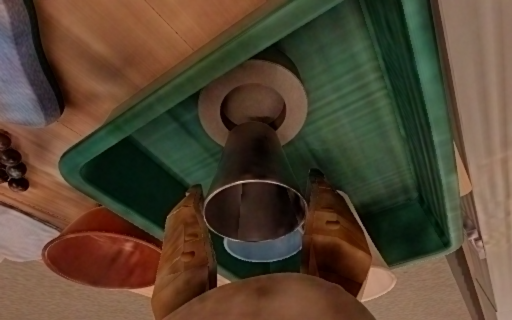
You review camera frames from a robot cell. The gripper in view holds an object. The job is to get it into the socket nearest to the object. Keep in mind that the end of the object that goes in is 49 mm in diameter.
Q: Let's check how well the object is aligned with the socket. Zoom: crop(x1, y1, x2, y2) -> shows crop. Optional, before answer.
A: crop(180, 20, 420, 260)
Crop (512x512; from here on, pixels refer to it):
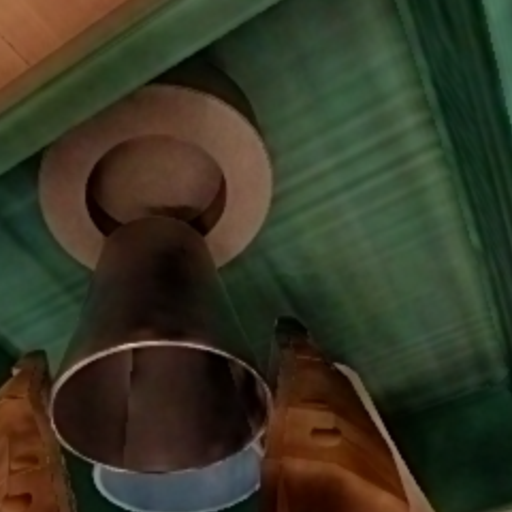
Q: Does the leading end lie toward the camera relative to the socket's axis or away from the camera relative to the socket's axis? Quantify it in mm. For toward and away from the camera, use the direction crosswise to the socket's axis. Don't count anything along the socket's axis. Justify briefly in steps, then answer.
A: Leading end at [154, 258], socket at [156, 198]
Gap along the axis ≈ 5.4 mm
Pushed straight in, it lands at [154, 249]
Its miss has a component of 50.9 px away from the camera
Scale that way ≈ 2.03 px/mm
Offset = 50.9 / 2.03 = 25.1 mm
Answer: 25.1 mm away
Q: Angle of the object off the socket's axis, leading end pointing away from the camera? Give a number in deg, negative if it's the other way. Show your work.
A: Leading end at [154, 258]
50 mm back along its center line: [158, 351]
If it were straight, that would be at [159, 351]
The difference has a component of 0.4 px away from the camera
At about 1.92 px/mm, that's 0.4 / 1.92 = 0.2 mm
Its back end leans asin(0.2 / 50) = 0° that way
Answer: 0
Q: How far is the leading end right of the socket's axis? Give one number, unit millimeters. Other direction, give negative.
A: -1.9
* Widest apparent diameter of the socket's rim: 142 px
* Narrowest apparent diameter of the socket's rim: 118 px
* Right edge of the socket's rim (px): [227, 194]
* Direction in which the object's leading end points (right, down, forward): [-0.03, -0.69, 0.72]
